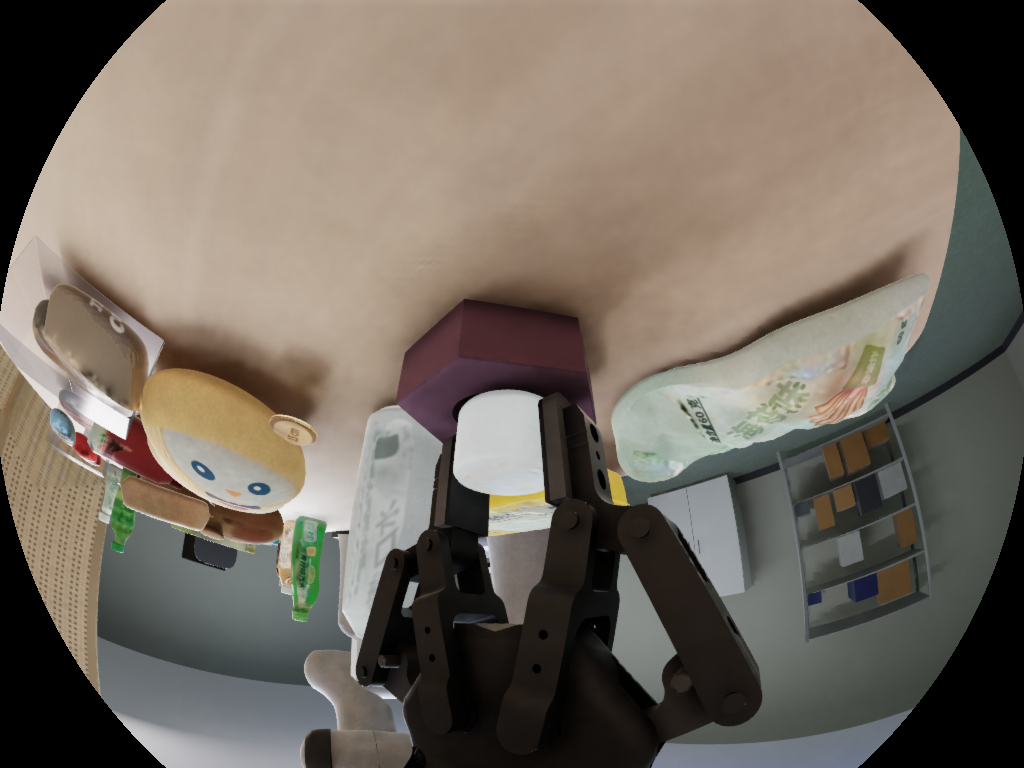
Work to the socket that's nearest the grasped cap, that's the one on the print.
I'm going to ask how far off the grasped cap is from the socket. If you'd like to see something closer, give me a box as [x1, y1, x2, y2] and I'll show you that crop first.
[440, 340, 630, 530]
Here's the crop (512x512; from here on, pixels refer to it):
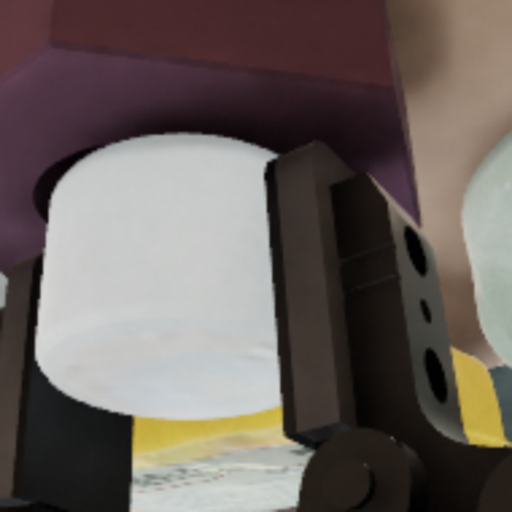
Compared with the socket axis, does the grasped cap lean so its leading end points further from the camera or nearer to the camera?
Further
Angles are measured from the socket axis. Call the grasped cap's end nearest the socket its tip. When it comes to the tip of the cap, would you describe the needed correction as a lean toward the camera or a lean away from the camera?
Toward
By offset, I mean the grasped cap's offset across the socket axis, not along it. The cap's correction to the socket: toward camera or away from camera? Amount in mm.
Away from camera, 6 mm.
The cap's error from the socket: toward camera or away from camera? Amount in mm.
Toward camera, 6 mm.
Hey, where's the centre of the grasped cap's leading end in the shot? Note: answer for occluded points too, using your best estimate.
(185, 208)
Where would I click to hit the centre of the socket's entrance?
(164, 205)
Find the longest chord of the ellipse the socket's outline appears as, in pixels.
261 px
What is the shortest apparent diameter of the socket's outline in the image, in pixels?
120 px
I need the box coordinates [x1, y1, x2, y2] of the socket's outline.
[33, 138, 294, 257]
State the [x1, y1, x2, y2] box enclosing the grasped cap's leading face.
[51, 130, 319, 270]
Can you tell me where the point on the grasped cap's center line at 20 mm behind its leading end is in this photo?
(183, 340)
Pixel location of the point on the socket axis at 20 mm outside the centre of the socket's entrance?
(162, 334)
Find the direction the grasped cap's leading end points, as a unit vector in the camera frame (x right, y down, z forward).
[0.01, -0.80, 0.60]
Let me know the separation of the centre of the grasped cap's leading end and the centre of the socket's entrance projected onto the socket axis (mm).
4 mm
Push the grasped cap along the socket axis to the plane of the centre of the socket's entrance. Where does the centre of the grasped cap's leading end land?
(185, 185)
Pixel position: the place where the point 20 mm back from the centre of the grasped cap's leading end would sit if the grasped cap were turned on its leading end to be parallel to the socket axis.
(185, 345)
